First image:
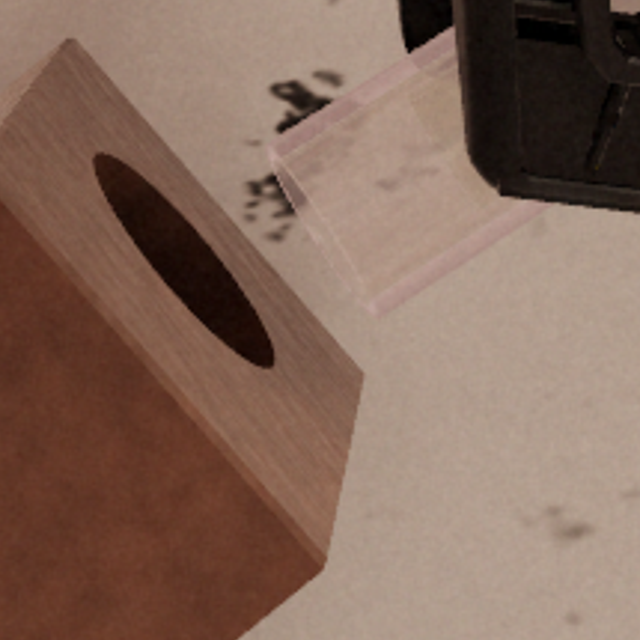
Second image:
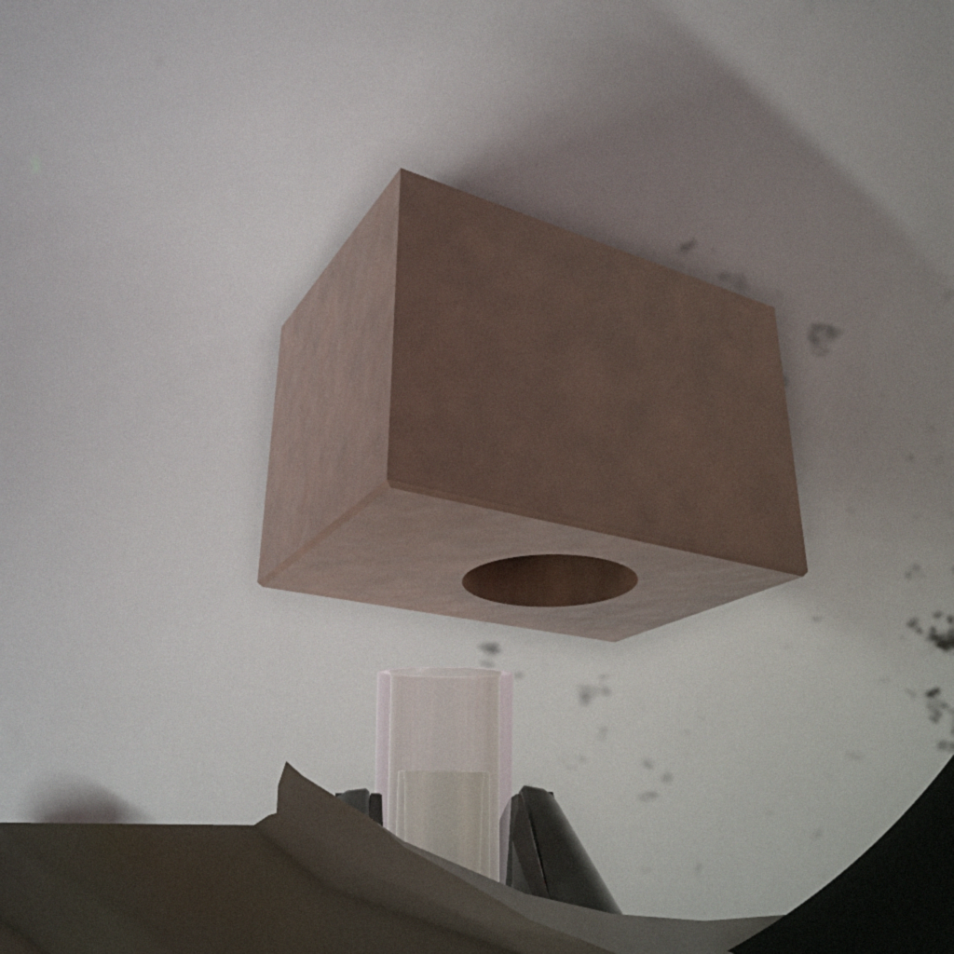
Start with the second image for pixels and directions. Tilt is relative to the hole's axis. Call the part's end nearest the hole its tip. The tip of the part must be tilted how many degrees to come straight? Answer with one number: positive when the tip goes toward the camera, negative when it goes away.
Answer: -8°
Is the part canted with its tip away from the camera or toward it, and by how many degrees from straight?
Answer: Tip toward the camera, 8°
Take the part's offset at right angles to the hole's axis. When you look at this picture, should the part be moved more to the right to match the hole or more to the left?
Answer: right
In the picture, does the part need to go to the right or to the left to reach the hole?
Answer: It needs to go to the right.
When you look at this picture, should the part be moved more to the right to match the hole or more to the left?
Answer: right
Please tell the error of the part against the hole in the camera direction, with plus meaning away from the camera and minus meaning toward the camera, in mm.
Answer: -3 mm
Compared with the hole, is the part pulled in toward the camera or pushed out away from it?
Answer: Pulled in
